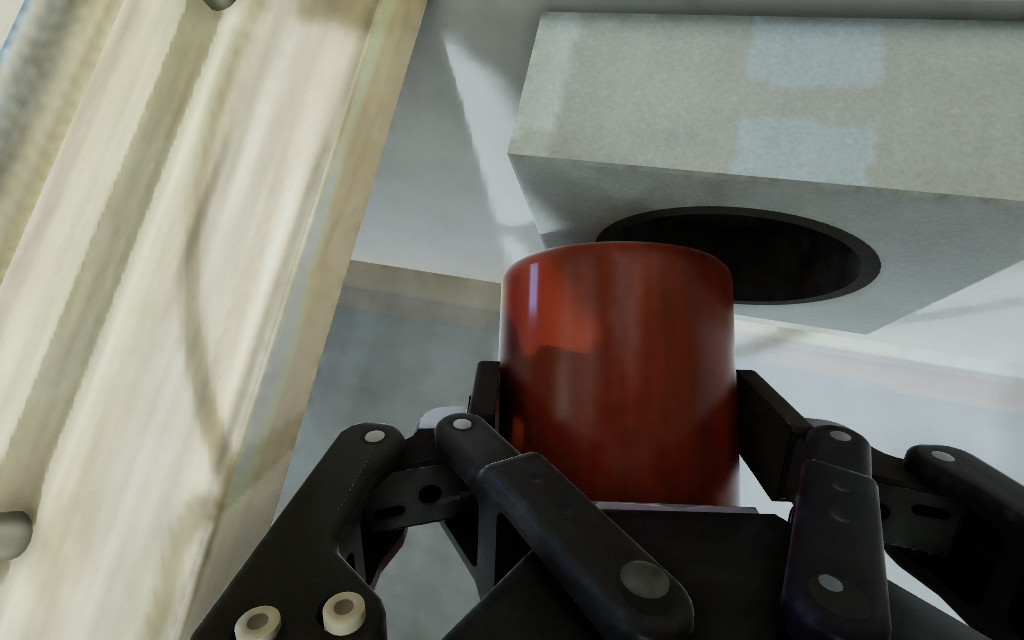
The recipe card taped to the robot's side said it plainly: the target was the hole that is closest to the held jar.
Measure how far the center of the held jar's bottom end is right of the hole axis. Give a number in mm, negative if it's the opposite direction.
-33.5
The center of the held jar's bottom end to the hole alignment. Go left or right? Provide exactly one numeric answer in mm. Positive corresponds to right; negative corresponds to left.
+33.5
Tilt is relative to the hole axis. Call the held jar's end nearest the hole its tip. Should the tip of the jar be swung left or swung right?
It should be swung right.
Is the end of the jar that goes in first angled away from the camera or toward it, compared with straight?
toward
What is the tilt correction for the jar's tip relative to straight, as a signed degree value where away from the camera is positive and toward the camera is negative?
+4°
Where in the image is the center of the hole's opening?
[723, 265]
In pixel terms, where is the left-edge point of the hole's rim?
[607, 250]
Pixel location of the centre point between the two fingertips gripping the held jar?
[609, 383]
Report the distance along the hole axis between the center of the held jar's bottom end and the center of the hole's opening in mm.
8.1 mm
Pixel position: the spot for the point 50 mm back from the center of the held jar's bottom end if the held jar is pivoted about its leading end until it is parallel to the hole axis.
[582, 424]
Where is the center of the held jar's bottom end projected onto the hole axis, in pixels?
[719, 289]
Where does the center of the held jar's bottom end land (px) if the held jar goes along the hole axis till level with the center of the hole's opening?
[616, 249]
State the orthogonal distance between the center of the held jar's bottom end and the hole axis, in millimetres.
33.5 mm
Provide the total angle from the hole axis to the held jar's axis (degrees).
11°
